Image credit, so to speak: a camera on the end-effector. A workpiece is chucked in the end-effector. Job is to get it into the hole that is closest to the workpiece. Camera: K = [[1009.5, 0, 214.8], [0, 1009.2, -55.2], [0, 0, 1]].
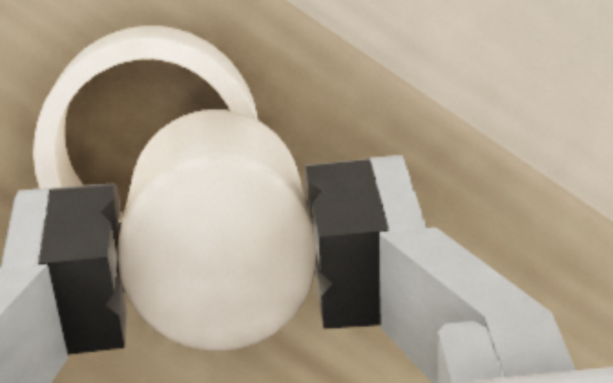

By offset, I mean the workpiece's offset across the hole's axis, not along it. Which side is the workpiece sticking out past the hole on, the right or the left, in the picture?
right

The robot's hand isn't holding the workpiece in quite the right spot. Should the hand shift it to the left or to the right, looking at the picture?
It should shift it to the left.

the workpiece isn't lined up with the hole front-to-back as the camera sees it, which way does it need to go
forward, toward the camera
